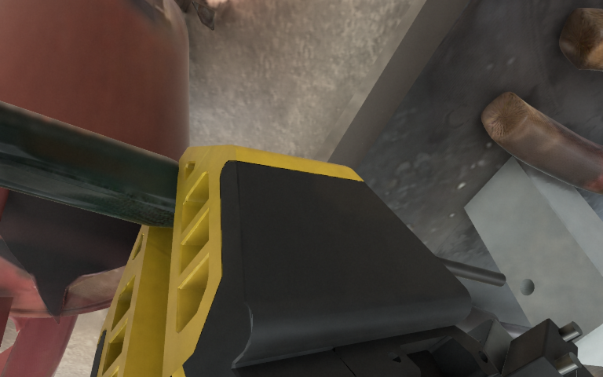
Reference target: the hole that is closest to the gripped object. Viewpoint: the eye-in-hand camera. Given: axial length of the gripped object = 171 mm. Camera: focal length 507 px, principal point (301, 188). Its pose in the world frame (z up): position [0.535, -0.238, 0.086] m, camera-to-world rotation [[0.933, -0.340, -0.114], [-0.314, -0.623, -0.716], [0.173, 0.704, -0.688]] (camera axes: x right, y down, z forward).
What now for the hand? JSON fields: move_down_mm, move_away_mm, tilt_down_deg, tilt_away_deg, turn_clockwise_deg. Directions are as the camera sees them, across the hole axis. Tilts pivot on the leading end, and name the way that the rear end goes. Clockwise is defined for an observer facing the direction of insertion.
{"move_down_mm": 0.7, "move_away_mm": -1.6, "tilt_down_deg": 3, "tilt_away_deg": 2, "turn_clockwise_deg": 0}

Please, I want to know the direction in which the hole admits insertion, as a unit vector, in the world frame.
[0.69, -0.72, 0.00]

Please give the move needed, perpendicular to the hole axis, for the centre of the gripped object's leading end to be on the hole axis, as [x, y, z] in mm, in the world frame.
[0.5, 0.5, 1.6]

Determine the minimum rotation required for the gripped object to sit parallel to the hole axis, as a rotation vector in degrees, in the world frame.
[1, 1, 4]

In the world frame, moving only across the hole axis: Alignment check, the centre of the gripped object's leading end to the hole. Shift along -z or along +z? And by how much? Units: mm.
1.6 mm +z

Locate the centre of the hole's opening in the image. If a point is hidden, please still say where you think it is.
(526, 287)

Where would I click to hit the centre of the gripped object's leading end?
(501, 280)

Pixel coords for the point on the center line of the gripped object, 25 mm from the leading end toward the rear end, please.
(451, 266)

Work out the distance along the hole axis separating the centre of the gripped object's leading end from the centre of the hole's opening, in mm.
11.5

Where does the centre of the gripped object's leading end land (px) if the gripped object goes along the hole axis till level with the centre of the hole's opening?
(523, 284)
